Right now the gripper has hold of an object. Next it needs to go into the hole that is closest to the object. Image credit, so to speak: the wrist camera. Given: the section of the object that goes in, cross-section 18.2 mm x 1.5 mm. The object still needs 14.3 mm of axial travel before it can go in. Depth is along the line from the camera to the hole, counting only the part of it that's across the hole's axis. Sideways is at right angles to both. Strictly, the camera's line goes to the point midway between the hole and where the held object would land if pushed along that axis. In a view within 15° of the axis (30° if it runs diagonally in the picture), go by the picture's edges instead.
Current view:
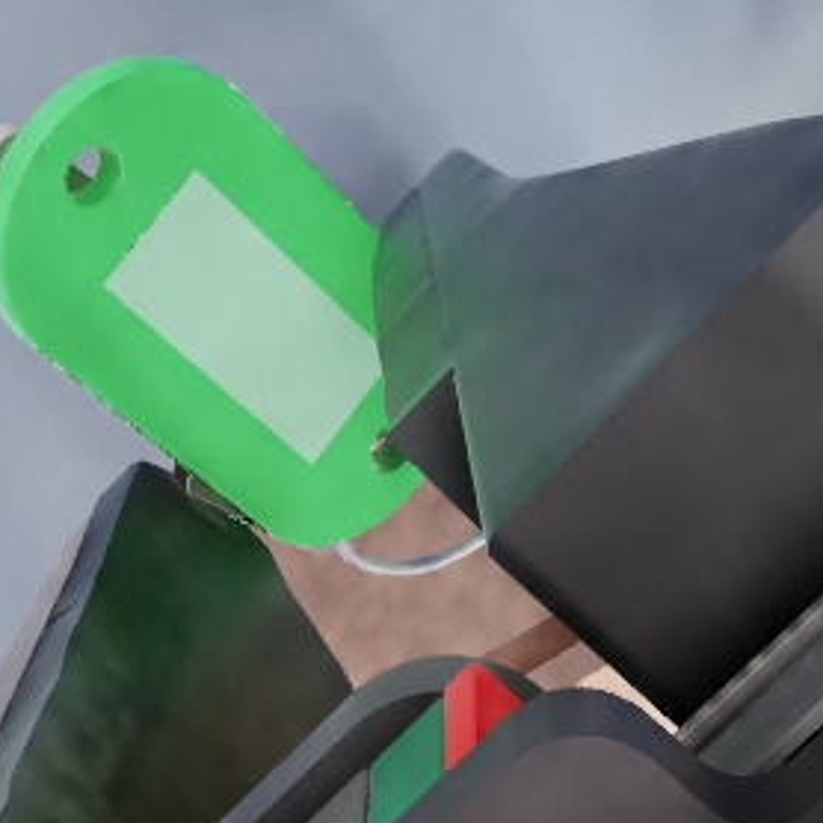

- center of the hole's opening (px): (479, 680)
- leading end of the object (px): (491, 536)
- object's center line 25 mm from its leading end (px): (325, 397)
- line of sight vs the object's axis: 39.3°
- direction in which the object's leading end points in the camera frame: [0.54, 0.54, 0.65]
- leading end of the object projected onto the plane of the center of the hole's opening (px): (569, 607)
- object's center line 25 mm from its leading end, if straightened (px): (332, 392)
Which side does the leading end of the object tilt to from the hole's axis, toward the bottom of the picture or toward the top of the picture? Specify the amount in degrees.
1.4° up
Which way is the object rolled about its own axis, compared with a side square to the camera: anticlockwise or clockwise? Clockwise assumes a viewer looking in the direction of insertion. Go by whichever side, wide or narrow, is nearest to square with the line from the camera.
clockwise
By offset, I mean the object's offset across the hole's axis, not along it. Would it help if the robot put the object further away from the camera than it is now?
Yes
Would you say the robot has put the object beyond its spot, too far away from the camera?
No
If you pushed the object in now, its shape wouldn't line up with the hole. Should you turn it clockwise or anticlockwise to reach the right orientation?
Turn it clockwise.
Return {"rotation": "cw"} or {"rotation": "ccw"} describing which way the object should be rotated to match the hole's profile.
{"rotation": "cw"}
